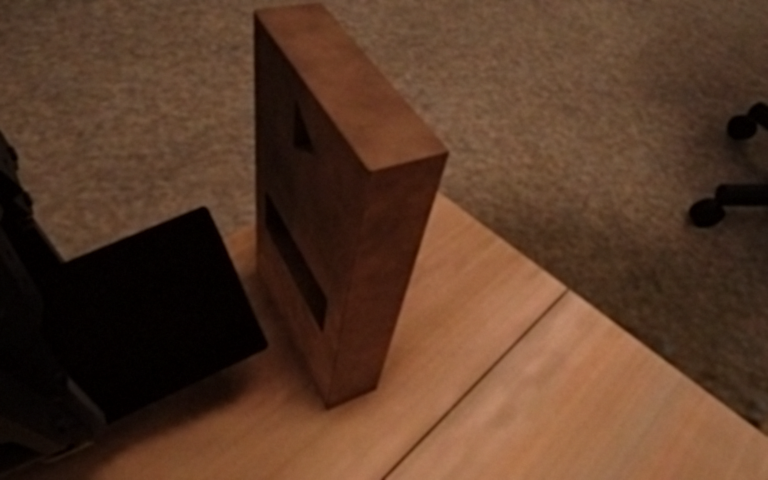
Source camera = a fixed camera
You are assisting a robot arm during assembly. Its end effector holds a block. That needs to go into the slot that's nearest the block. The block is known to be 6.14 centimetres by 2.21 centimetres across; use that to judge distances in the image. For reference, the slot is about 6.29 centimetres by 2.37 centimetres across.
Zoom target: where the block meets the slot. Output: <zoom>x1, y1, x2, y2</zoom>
<zoom>0, 40, 440, 480</zoom>
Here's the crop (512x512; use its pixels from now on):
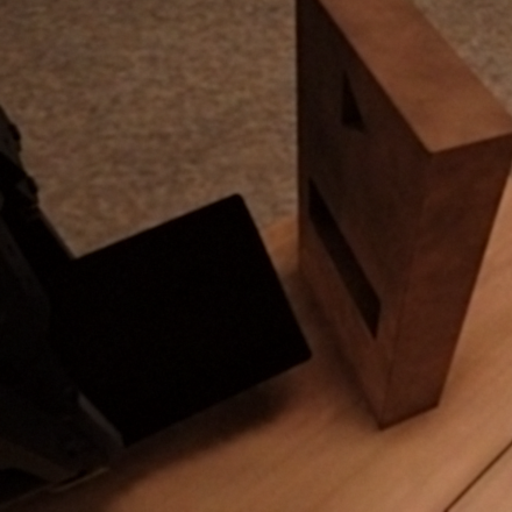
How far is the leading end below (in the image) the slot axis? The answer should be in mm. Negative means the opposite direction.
-1
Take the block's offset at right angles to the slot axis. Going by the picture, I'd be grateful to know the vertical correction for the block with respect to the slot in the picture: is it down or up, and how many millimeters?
Down, 1 mm
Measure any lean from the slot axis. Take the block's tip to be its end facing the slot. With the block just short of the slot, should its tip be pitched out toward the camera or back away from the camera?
Back away from the camera
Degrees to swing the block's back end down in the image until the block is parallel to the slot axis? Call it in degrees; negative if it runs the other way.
-7
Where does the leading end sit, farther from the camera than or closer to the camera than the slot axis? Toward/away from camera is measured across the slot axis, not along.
closer
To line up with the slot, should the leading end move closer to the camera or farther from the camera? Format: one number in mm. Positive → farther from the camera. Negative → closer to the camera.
5
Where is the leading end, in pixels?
[275, 271]
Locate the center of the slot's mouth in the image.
[341, 255]
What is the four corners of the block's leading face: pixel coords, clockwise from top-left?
[238, 189], [256, 226], [314, 359], [299, 328]
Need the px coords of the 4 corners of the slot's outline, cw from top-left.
[309, 174], [381, 302], [375, 342], [308, 217]
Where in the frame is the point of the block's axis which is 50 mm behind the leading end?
[128, 336]
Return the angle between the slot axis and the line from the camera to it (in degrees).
74 degrees
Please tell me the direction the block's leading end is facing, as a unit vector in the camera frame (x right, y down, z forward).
[0.89, -0.40, 0.22]
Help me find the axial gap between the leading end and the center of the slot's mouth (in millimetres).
25 mm
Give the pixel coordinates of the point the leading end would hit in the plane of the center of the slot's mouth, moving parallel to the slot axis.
[344, 251]
